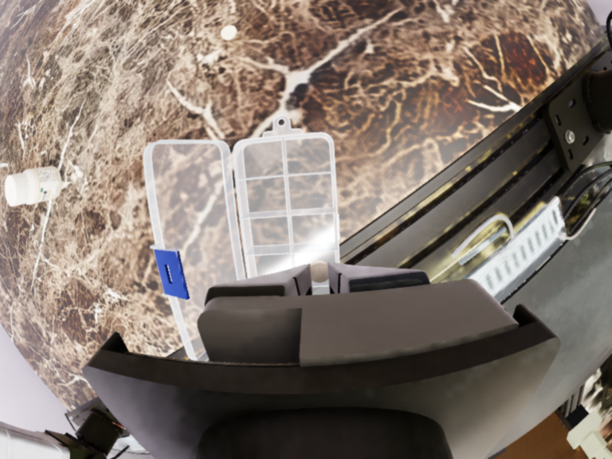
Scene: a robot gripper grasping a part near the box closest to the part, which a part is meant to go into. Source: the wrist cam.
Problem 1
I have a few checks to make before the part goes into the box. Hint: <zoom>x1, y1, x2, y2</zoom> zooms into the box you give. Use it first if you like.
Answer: <zoom>260, 200, 370, 310</zoom>
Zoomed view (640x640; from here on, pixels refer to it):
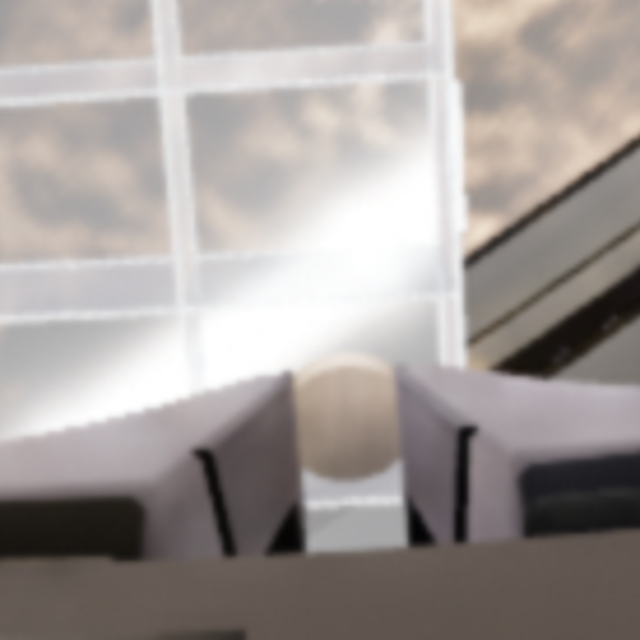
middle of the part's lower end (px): (345, 403)
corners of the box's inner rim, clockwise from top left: (165, 95), (445, 77), (454, 290), (184, 306)
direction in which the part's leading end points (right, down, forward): [-0.01, -0.39, 0.92]
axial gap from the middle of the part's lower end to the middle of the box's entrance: 34 mm
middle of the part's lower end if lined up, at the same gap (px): (310, 297)
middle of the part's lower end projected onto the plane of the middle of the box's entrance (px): (340, 283)

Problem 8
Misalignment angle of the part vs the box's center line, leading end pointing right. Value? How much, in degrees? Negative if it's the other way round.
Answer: -2

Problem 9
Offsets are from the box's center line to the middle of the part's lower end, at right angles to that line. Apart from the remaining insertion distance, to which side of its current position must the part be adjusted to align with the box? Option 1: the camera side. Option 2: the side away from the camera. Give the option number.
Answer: 1

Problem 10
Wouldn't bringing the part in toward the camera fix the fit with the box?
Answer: Yes

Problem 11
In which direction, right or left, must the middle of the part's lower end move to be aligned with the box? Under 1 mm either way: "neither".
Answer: left

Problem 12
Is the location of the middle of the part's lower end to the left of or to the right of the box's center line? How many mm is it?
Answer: 3 mm right
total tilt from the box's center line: 9°
